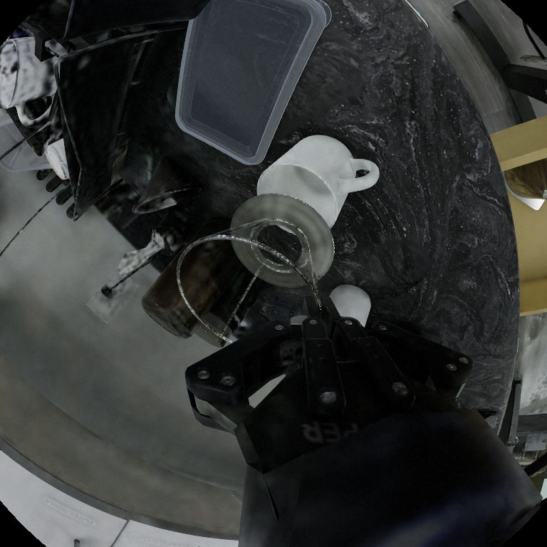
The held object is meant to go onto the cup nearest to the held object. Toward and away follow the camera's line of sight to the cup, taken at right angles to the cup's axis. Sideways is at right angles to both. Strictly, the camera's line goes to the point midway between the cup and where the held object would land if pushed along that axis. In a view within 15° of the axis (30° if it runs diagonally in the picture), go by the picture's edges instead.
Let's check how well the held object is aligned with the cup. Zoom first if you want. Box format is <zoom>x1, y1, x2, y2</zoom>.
<zoom>160, 110, 420, 370</zoom>
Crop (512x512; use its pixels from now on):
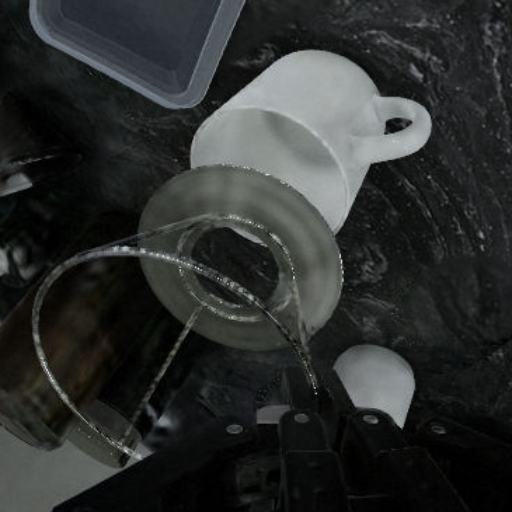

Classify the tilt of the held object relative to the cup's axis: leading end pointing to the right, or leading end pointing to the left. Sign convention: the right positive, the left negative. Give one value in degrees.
-1

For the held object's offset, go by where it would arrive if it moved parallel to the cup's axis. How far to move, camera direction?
28 mm toward the camera.

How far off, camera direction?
28 mm too far from the camera.

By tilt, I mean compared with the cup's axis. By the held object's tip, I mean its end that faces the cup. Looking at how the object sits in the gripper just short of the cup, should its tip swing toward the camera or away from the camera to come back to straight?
Its tip should swing 16° toward the camera.
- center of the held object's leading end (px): (234,266)
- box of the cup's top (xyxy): [189, 105, 349, 250]
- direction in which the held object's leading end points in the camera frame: [0.33, -0.61, 0.72]
